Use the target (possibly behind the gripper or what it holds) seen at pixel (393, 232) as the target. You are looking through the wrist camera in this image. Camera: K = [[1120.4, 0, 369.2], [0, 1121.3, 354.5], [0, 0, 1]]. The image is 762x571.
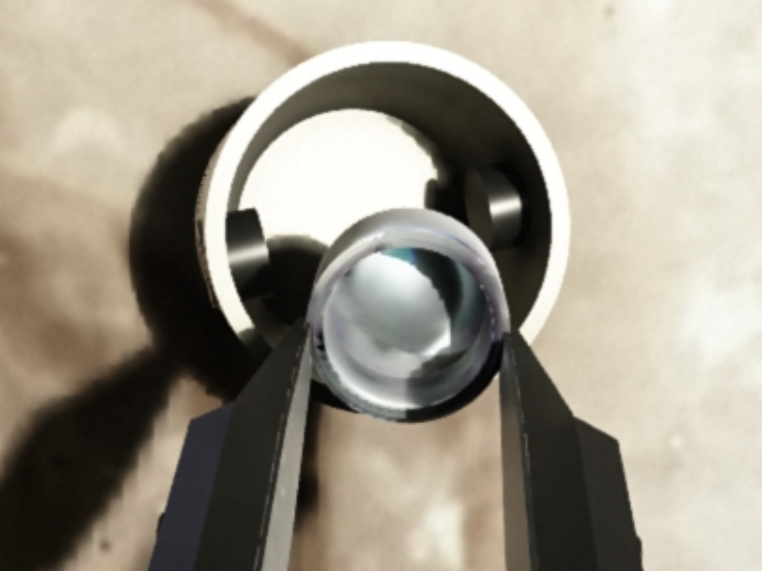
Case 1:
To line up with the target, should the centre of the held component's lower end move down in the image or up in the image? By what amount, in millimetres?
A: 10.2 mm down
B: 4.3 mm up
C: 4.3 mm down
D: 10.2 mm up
D
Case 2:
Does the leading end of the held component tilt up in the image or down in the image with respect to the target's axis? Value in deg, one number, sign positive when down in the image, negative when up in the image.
-13
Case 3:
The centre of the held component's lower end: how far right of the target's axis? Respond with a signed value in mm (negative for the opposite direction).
0.3
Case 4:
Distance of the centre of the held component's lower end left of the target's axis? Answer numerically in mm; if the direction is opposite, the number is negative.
-0.3
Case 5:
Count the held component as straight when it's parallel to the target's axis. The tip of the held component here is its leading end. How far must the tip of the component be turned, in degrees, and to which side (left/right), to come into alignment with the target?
13 degrees, left
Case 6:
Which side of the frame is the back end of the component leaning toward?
Left
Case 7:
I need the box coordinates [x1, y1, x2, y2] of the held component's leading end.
[313, 205, 500, 385]
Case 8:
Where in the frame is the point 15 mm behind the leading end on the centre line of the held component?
(405, 329)
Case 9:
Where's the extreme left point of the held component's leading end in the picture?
(312, 292)
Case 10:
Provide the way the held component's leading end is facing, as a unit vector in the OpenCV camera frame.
[0.05, -0.35, 0.93]
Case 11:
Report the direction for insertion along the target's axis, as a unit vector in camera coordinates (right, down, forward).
[-0.19, -0.12, 0.97]
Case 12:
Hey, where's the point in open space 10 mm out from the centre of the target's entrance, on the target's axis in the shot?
(406, 233)
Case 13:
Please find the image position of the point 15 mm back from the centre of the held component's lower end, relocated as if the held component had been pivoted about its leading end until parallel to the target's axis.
(429, 305)
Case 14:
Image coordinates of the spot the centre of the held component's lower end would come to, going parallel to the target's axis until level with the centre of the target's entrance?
(395, 294)
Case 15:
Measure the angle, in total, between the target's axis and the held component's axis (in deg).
19 degrees
